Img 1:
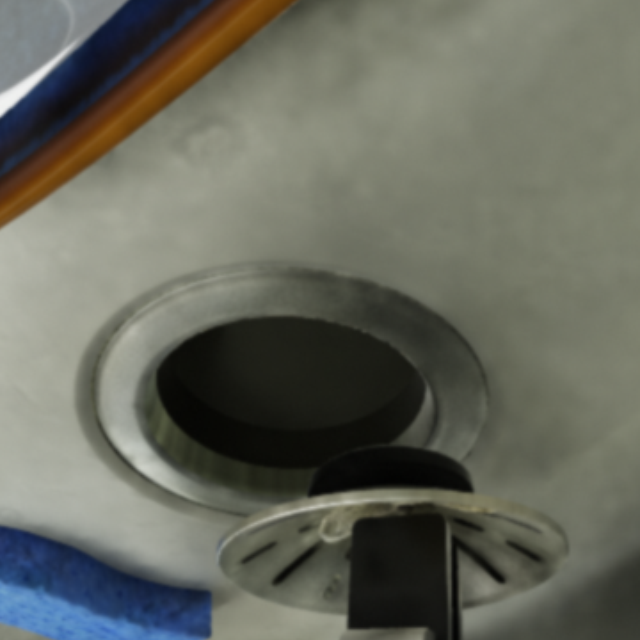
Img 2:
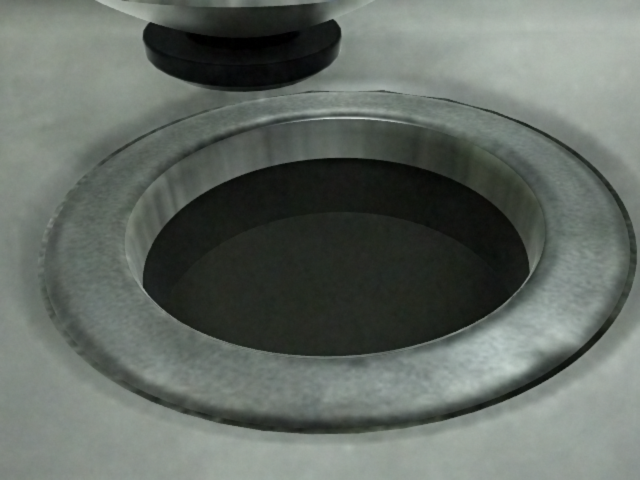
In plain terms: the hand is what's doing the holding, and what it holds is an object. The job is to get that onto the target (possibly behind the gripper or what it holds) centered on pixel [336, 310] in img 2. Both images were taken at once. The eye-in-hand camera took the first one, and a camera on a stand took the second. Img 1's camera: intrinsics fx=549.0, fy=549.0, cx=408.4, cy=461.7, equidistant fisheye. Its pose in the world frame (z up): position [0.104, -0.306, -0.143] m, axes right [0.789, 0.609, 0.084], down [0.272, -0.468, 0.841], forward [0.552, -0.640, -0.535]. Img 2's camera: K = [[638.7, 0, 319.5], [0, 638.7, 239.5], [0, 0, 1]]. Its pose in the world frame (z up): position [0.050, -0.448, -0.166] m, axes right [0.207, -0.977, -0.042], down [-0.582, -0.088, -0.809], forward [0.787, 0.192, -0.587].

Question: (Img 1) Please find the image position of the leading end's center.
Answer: (390, 478)
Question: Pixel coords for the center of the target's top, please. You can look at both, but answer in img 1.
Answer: (293, 353)
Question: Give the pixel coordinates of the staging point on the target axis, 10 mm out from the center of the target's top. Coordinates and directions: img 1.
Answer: (291, 376)
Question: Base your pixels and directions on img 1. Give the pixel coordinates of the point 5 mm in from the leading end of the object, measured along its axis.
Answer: (391, 496)
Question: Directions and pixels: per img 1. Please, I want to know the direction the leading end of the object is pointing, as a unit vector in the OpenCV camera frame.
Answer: [-0.04, -0.87, 0.50]
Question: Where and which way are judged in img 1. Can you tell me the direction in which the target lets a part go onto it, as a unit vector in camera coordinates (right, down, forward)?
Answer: [-0.08, -0.84, 0.53]
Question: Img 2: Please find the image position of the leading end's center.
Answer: (244, 59)
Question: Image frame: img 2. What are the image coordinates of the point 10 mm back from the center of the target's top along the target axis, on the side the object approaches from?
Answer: (334, 277)
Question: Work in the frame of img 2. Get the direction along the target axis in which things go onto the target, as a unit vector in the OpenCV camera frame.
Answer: [0.04, 0.81, 0.59]
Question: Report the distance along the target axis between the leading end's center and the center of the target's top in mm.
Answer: 53.4 mm
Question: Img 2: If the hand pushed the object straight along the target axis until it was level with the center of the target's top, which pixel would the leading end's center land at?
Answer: (267, 254)
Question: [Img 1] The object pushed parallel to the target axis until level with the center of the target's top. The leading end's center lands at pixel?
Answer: (379, 333)
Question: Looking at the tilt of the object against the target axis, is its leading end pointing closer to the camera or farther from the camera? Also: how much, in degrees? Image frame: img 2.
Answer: 1 degree farther
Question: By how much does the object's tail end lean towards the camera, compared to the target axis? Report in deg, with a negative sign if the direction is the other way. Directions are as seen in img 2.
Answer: 1
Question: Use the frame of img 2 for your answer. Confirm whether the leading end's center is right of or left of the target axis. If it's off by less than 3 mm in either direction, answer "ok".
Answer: left
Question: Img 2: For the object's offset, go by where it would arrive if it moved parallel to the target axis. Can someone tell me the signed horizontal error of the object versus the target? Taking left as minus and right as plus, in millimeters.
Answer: -16.2 mm
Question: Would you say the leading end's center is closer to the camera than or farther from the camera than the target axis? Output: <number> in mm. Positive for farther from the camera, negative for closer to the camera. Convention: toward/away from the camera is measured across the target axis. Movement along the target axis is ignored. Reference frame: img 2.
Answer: 24.3
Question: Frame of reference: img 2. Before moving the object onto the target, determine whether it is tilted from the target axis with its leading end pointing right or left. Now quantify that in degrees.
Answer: 3 degrees left
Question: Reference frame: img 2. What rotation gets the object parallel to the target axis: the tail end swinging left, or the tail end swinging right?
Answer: left
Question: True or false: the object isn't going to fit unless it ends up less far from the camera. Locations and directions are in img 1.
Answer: False
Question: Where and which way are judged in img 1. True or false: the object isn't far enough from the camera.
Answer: True
